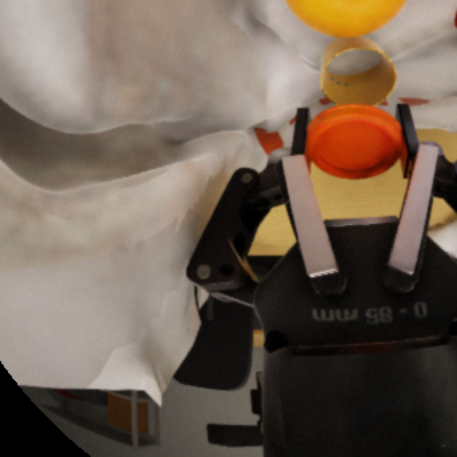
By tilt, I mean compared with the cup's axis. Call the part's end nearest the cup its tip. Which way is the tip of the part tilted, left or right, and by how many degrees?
Right, 7 degrees
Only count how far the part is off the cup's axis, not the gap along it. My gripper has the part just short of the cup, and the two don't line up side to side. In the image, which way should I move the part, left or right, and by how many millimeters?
Right, 9.8 mm
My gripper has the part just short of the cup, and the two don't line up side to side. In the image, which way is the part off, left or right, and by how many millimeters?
Left, 9.8 mm
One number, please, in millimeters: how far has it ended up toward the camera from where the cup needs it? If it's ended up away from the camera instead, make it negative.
-13.6 mm
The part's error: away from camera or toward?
Away from the camera.
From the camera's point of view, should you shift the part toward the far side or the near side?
The near side
